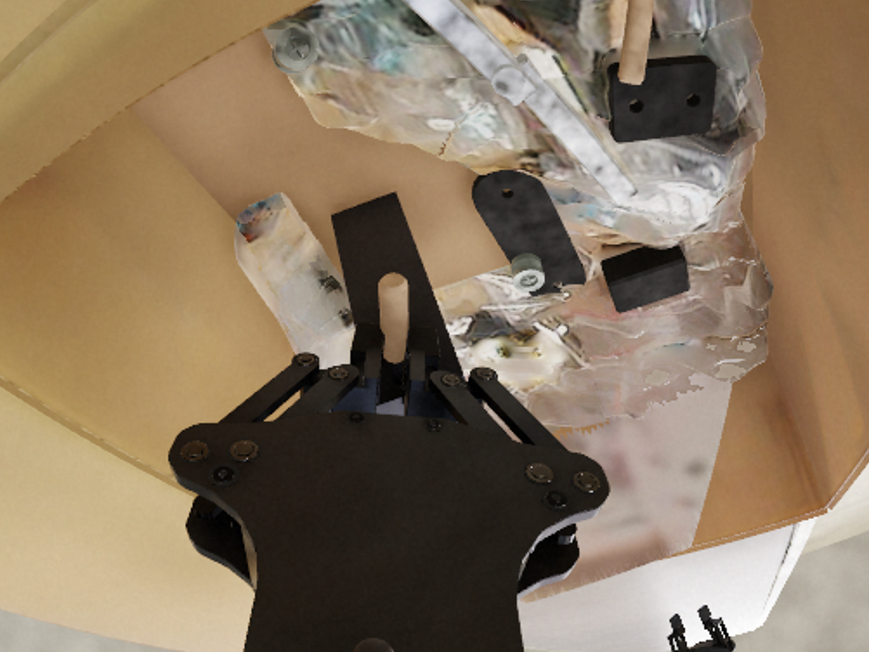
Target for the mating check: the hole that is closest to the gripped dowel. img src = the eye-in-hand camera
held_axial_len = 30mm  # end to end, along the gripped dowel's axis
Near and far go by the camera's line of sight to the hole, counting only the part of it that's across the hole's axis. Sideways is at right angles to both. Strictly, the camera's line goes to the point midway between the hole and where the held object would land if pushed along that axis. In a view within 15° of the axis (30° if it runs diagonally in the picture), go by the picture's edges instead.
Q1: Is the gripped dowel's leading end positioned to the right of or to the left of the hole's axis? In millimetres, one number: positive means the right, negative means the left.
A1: 0.2
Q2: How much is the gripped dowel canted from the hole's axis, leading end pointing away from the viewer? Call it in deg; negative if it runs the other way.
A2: -1
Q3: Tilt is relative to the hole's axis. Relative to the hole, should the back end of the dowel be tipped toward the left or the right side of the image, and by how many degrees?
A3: Toward the left side, 16 degrees
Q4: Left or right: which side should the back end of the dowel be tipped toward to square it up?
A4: Left
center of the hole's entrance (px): [403, 373]
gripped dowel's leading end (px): [395, 355]
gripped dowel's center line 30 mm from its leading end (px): [393, 279]
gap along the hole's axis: 9.0 mm
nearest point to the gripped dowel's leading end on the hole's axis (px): [395, 357]
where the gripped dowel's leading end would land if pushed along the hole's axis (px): [403, 371]
